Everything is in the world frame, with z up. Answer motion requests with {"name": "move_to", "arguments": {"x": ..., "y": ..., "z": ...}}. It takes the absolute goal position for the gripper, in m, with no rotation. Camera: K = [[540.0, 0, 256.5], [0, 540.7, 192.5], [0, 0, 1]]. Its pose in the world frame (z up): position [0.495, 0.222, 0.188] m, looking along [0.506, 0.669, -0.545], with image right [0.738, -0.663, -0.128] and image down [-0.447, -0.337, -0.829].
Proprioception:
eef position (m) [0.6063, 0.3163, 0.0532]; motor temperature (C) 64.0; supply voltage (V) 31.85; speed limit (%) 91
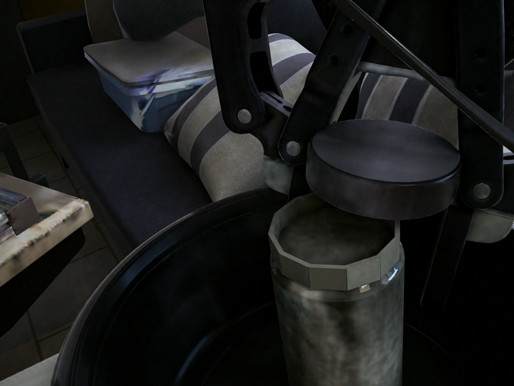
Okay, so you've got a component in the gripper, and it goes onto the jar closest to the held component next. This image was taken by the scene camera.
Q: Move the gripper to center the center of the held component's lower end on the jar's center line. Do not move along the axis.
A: {"name": "move_to", "arguments": {"x": 0.5869, "y": 0.3179, "z": 0.0532}}
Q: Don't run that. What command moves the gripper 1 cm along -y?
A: {"name": "move_to", "arguments": {"x": 0.6063, "y": 0.3063, "z": 0.0532}}
